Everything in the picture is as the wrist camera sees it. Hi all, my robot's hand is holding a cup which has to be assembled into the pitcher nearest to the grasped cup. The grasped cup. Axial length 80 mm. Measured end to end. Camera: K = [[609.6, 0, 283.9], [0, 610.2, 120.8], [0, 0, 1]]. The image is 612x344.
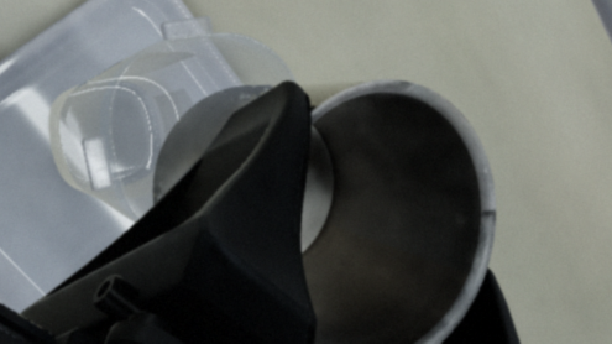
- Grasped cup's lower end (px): (249, 184)
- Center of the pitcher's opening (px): (218, 137)
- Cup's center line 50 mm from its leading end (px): (323, 207)
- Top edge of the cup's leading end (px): (261, 86)
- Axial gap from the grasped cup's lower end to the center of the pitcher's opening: 10.5 mm
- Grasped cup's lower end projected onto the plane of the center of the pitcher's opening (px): (236, 182)
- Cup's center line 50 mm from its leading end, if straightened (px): (328, 197)
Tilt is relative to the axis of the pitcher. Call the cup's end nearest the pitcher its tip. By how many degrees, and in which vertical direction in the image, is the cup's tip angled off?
3° up
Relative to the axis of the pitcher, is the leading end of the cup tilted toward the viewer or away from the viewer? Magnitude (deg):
Away, 2°
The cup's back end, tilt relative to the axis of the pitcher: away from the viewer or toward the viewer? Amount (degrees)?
Toward, 2°
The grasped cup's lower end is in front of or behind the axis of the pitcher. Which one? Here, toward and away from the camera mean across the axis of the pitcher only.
Behind
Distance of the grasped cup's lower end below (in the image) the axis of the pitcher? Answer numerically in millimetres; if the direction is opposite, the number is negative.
+15.8
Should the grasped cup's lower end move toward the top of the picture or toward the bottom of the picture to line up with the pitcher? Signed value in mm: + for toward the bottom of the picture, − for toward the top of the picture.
-15.8
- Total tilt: 4°
